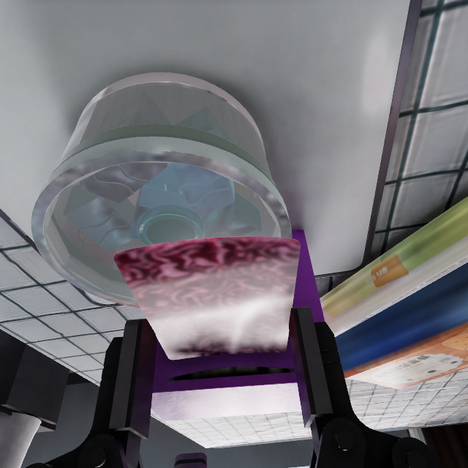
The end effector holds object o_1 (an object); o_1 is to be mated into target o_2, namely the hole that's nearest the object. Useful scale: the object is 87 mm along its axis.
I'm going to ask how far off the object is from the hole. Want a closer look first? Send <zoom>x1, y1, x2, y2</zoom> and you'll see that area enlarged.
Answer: <zoom>150, 210, 350, 410</zoom>
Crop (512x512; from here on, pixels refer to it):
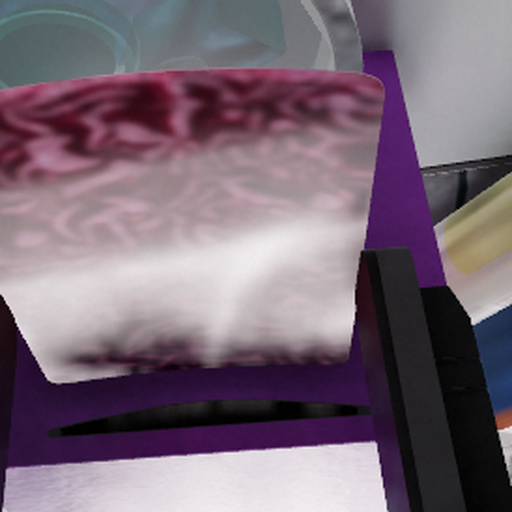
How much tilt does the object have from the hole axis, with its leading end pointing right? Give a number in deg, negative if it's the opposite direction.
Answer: -1
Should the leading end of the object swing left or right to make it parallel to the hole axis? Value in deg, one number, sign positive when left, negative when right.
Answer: -1
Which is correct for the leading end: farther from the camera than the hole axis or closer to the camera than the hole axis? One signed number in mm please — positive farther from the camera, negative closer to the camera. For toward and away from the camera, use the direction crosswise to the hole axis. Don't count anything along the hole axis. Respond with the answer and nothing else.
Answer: +4.1
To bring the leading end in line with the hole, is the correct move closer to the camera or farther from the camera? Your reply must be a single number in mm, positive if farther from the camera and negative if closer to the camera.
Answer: -4.1
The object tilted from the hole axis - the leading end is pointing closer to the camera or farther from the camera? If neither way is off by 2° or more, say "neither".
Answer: neither
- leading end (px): (198, 371)
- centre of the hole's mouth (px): (208, 413)
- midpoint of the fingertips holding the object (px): (180, 306)
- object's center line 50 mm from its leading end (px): (173, 239)
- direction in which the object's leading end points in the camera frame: [0.06, 0.65, 0.76]
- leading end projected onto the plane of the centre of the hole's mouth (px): (203, 393)
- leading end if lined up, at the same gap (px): (203, 392)
